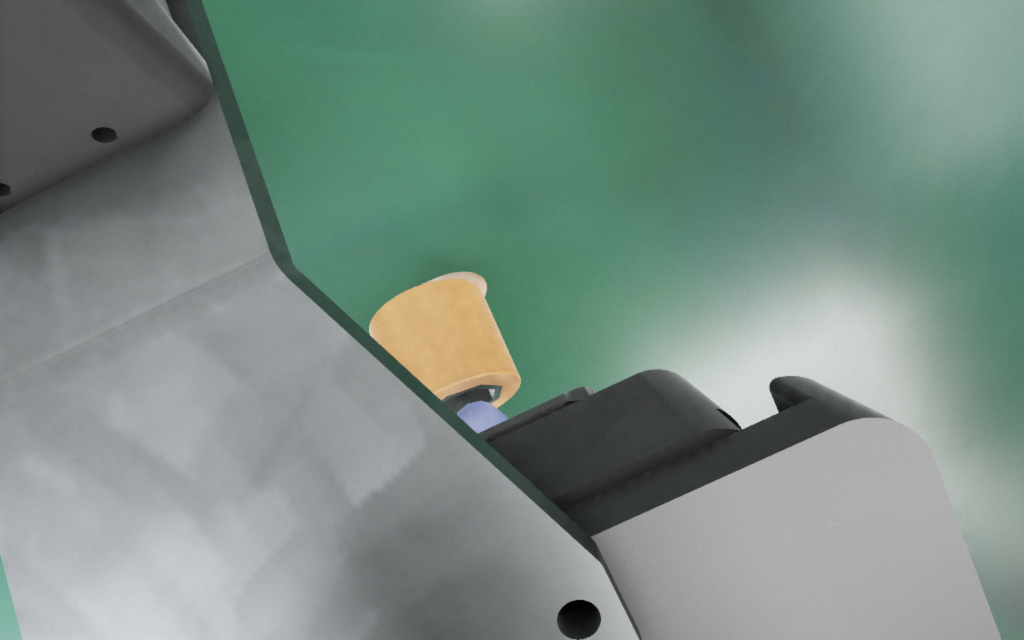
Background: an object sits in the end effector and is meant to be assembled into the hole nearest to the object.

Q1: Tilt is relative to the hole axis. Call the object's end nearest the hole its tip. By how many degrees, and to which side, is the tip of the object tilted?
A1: 2.9° to the right

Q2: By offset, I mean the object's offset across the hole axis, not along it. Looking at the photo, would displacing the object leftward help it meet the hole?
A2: Yes

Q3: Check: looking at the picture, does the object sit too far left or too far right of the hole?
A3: Too far right

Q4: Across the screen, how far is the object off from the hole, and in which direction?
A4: 2 mm to the right

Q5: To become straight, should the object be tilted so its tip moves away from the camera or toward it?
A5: It should be tilted so its tip moves toward the camera.

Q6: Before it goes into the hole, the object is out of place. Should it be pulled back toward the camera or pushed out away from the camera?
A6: Pushed out

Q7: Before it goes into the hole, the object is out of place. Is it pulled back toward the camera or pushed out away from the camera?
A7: Pulled back
